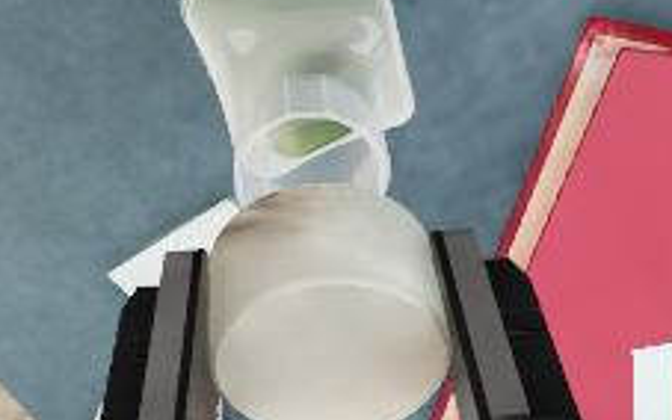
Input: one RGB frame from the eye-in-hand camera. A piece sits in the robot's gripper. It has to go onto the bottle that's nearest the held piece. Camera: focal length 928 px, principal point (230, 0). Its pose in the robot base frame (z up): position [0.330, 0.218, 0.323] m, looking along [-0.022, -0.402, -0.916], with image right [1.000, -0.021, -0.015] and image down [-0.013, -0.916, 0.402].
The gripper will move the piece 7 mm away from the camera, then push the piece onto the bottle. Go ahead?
Not yet. Tilt the piece's rear end 7 degrees towards the camera, pivoting on its leading end. Then make that move, and push it straight on.
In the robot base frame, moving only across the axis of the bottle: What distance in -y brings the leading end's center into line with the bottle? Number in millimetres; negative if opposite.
6
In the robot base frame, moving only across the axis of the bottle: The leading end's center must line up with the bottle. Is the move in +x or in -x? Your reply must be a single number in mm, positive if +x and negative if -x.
1
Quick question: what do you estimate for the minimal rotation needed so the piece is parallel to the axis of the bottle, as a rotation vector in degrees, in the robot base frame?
[-7, -1, 0]
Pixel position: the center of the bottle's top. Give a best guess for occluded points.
(310, 177)
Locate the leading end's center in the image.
(319, 268)
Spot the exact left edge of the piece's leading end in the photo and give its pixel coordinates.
(209, 278)
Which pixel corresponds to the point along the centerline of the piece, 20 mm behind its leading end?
(330, 365)
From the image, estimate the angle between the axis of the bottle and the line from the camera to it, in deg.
35 degrees
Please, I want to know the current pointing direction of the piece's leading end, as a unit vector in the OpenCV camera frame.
[0.00, -0.50, 0.86]
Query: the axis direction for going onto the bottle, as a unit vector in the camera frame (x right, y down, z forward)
[0.02, -0.40, 0.92]
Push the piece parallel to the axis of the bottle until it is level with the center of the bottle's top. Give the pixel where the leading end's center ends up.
(307, 151)
